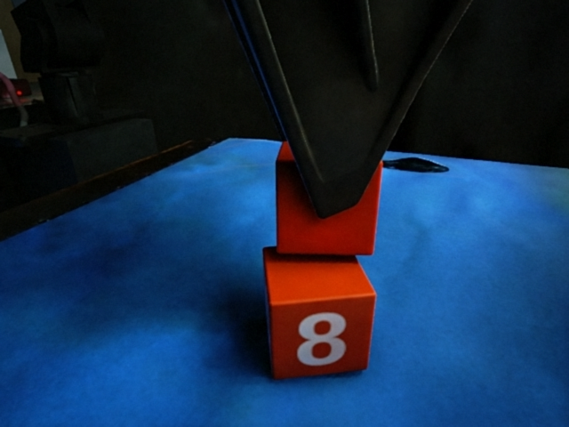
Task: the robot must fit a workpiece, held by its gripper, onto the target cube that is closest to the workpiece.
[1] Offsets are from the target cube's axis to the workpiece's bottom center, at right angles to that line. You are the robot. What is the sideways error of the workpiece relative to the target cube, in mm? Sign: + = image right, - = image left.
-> +2.7 mm
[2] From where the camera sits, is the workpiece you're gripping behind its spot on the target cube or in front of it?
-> Behind
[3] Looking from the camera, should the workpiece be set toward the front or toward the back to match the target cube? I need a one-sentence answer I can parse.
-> It should be set toward the front.
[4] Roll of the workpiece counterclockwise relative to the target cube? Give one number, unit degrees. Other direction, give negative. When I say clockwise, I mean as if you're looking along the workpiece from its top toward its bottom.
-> -10
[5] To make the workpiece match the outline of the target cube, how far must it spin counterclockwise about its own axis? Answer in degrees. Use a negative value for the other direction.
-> 10
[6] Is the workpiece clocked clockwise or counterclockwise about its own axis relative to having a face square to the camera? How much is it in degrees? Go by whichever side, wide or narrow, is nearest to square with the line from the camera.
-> counterclockwise, 3 deg
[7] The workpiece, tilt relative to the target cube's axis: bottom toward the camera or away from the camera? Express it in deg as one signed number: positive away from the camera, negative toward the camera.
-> -4
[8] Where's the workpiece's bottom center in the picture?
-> [322, 234]
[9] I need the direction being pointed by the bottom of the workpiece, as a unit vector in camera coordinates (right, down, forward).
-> [0.00, 0.93, 0.37]
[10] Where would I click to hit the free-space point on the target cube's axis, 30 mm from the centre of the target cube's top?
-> [315, 173]
